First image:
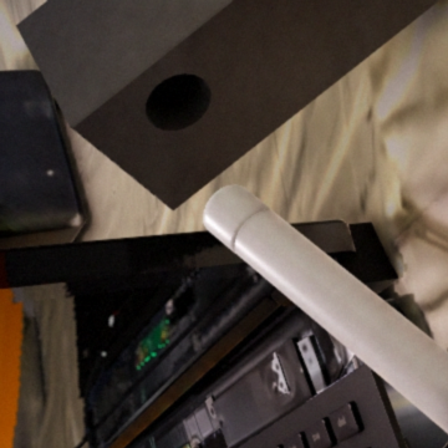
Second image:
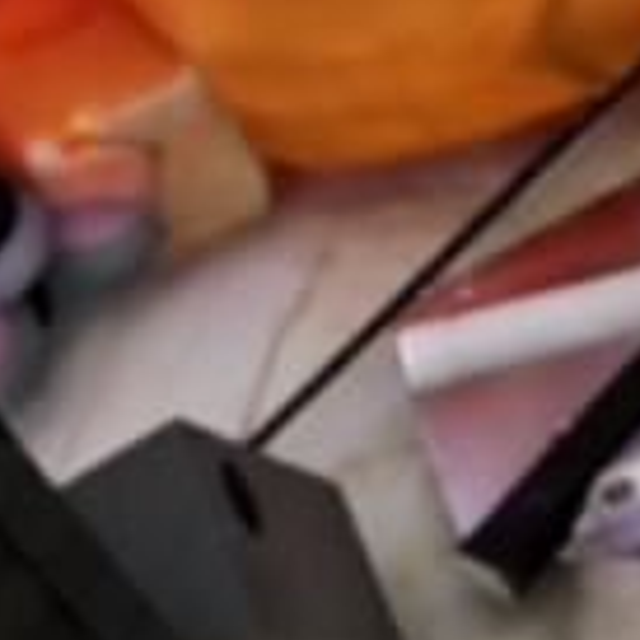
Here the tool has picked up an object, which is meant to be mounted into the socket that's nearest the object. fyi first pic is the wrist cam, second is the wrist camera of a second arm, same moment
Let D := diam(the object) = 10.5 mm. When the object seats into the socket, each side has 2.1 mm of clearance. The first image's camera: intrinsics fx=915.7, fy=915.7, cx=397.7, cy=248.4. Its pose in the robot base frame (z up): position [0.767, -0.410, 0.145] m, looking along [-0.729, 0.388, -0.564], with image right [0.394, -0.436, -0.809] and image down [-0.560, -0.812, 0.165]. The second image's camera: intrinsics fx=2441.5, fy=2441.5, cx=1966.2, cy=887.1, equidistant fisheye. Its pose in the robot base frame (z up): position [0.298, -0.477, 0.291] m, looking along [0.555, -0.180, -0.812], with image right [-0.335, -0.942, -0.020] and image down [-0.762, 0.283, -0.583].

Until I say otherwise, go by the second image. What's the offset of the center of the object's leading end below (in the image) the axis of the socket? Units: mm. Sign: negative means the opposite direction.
-6.9
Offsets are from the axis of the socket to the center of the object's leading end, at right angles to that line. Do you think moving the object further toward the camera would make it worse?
Yes
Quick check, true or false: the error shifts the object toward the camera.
True
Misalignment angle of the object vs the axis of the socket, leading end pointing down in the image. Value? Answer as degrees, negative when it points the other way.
-12.4
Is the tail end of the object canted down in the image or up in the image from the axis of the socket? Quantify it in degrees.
12.4° down
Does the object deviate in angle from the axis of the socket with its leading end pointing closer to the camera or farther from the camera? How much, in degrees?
10.9° closer
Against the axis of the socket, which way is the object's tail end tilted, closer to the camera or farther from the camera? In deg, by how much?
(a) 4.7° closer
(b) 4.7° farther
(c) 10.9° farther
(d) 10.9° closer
c
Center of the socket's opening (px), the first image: (178, 102)
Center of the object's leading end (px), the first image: (220, 204)
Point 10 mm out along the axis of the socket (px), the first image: (197, 130)
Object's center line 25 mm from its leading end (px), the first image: (312, 280)
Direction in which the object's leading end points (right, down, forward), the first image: [-0.73, -0.56, 0.39]
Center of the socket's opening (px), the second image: (242, 498)
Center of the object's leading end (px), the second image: (402, 363)
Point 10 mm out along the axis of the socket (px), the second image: (291, 470)
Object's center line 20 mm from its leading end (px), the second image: (514, 332)
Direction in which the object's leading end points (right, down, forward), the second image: [-0.79, 0.29, -0.54]
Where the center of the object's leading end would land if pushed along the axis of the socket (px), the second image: (223, 462)
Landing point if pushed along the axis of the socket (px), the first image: (151, 94)
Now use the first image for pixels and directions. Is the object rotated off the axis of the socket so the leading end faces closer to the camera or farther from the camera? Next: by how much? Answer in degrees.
6.9° closer
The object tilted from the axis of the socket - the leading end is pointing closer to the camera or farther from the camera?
Closer
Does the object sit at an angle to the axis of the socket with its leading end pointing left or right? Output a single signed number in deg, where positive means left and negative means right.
+15.0
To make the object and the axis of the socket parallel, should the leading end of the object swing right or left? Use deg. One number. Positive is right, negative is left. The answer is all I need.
+15.0
